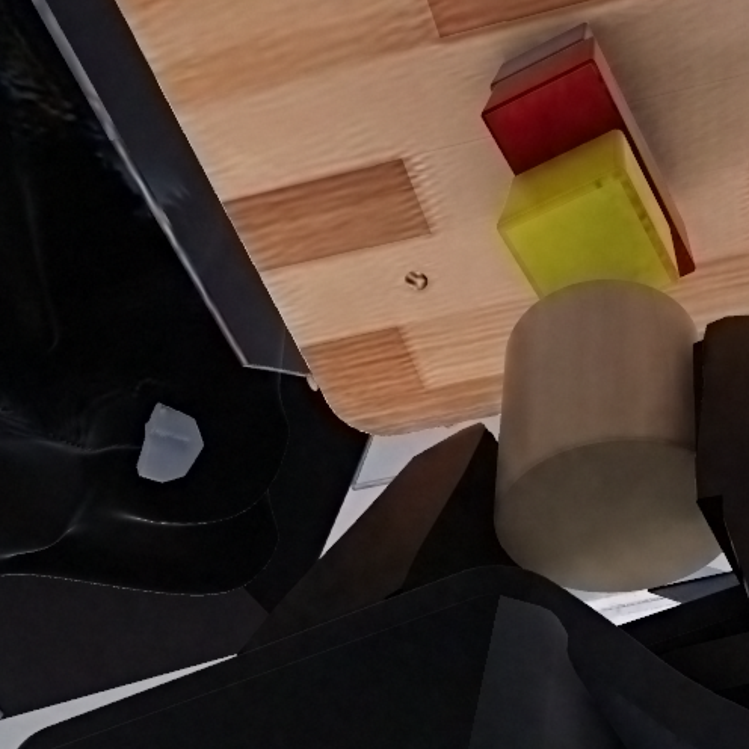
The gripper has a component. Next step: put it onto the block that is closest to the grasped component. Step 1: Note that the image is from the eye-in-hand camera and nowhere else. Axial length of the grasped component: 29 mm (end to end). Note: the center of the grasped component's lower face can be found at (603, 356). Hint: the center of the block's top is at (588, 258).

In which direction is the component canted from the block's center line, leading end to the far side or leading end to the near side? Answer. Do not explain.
Near side
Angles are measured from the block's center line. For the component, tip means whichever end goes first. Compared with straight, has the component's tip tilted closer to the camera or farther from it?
Closer to the camera.
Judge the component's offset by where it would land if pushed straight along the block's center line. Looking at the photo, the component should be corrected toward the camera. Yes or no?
No
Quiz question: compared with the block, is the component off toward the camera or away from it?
Toward it
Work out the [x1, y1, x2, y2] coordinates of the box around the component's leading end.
[505, 276, 699, 425]
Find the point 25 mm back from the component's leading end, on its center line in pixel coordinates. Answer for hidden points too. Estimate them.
(617, 495)
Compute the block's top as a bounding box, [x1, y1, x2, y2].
[492, 169, 681, 337]
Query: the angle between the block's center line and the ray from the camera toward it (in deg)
27.6 deg
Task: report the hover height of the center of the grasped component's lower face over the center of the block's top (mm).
42.1 mm
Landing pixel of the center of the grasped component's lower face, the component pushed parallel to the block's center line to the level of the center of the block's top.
(604, 234)
